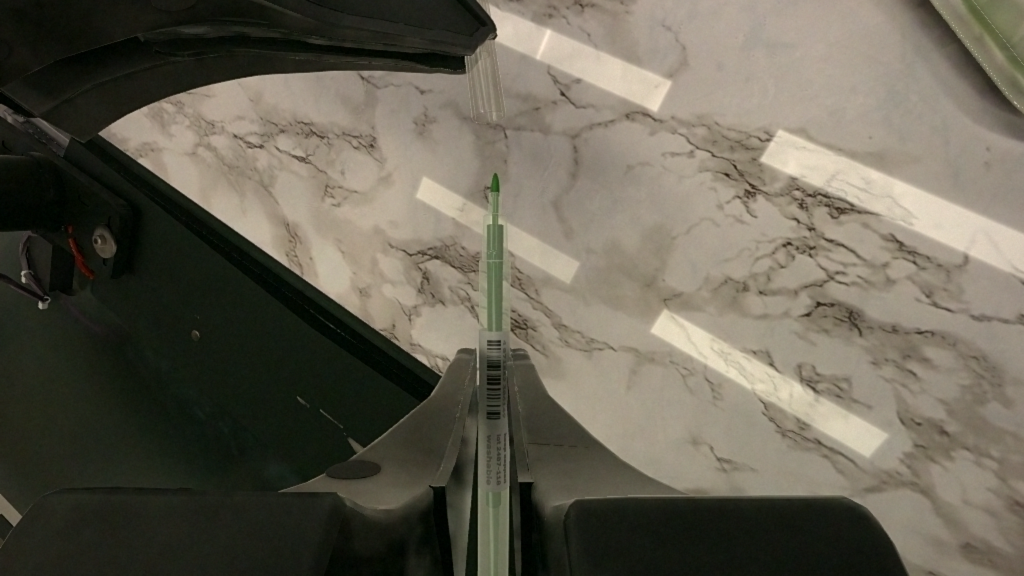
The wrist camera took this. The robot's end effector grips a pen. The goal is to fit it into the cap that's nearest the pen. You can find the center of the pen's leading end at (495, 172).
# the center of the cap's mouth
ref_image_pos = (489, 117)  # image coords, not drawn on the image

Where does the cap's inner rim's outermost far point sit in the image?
(489, 122)
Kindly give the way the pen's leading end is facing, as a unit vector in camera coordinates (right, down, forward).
[0.01, -1.00, -0.05]
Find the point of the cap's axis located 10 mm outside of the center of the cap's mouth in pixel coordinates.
(493, 150)
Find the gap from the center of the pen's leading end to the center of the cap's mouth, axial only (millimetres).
17 mm
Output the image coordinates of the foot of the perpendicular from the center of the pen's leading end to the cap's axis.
(496, 172)
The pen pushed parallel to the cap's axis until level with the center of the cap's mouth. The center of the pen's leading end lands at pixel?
(487, 117)
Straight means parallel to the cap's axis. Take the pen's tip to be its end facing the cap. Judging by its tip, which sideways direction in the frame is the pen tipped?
Right
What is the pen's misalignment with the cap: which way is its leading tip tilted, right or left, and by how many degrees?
Right, 8 degrees
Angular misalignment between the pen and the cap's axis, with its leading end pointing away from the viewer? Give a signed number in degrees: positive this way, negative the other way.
-1
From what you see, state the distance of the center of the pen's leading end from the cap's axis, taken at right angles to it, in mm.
1 mm
